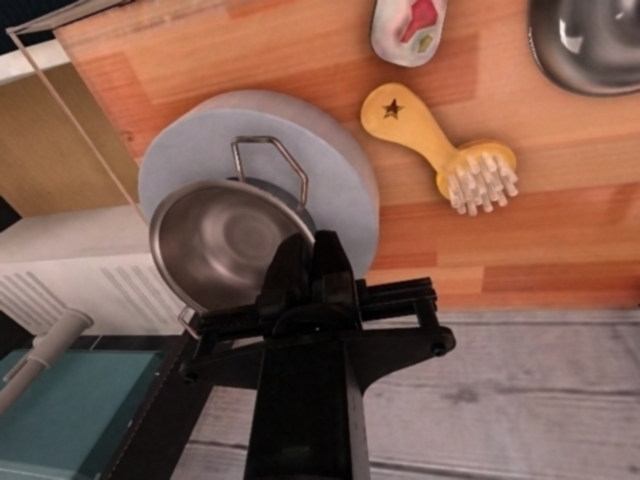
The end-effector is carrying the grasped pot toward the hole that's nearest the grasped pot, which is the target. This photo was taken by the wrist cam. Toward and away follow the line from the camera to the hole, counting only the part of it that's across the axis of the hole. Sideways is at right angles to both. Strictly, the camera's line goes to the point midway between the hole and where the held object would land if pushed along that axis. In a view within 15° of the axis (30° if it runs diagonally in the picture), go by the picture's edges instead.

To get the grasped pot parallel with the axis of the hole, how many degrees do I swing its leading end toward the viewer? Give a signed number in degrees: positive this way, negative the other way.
8
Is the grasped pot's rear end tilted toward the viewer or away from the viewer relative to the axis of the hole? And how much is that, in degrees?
toward, 8 deg
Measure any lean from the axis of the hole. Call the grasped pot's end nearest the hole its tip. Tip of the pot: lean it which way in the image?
Left
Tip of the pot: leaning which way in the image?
Right
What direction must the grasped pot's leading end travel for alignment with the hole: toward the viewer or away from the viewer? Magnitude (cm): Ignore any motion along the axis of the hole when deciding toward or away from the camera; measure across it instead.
away, 0.1 cm
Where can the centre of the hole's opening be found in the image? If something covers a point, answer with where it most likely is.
(256, 232)
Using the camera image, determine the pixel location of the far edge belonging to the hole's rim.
(238, 269)
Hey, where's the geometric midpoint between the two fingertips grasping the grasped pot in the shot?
(313, 244)
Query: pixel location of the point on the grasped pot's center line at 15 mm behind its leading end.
(244, 251)
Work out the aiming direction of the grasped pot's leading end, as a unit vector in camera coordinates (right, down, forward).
[0.17, -0.50, 0.85]
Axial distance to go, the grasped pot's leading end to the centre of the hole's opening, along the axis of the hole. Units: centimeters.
0.6 cm
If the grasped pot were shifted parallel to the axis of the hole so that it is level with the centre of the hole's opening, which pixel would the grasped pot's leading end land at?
(256, 232)
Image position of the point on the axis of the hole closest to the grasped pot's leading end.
(253, 239)
